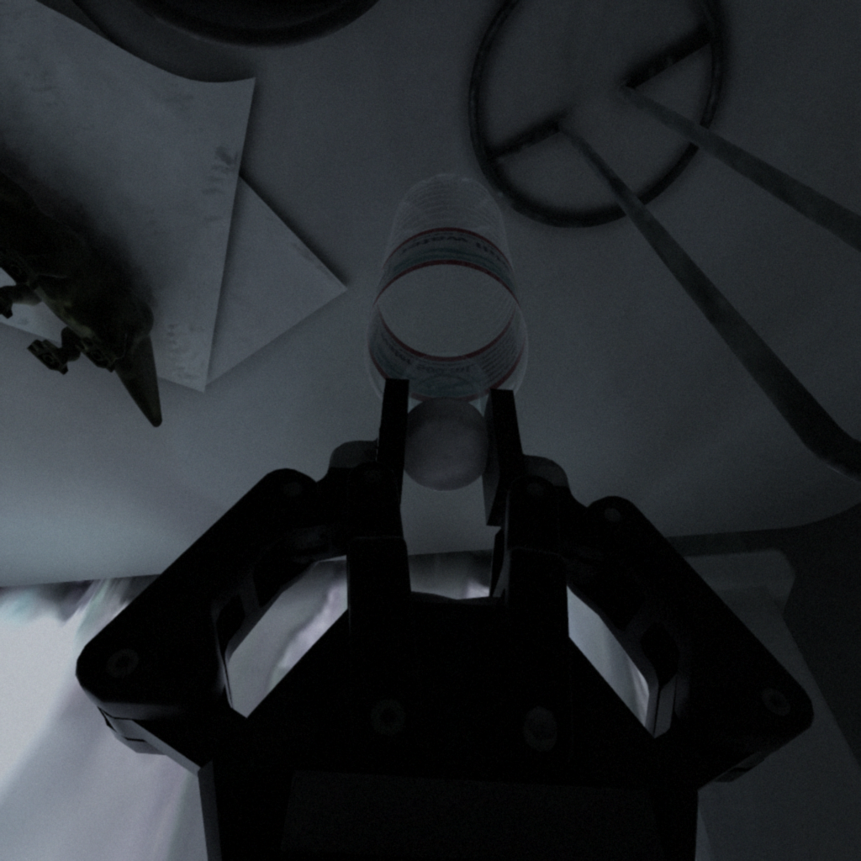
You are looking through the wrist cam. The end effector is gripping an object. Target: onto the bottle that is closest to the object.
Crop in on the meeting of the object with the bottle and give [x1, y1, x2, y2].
[370, 330, 540, 500]
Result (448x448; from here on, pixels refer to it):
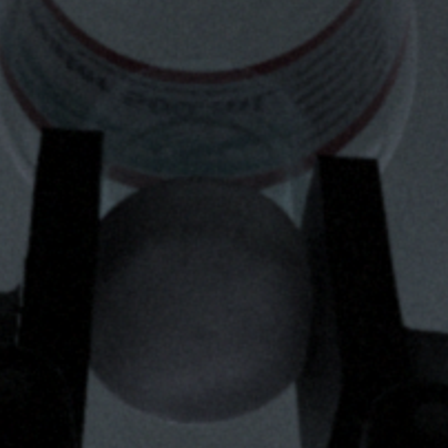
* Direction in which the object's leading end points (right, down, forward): [-0.02, -0.47, 0.88]

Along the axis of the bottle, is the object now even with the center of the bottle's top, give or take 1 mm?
No
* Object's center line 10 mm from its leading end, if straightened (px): [194, 337]
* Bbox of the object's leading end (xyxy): [78, 176, 312, 380]
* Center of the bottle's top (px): [196, 203]
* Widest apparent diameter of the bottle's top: 224 px
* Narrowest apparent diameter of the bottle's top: 178 px
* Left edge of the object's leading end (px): [77, 283]
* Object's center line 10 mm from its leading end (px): [198, 325]

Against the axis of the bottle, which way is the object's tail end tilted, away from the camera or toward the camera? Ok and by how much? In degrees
Toward, 10.1°
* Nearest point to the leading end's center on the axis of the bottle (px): [195, 280]
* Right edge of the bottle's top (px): [310, 204]
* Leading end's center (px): [195, 282]
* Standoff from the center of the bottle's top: 15.5 mm
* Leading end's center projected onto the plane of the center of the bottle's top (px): [195, 204]
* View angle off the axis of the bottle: 36.1°
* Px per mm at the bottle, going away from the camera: 6.4
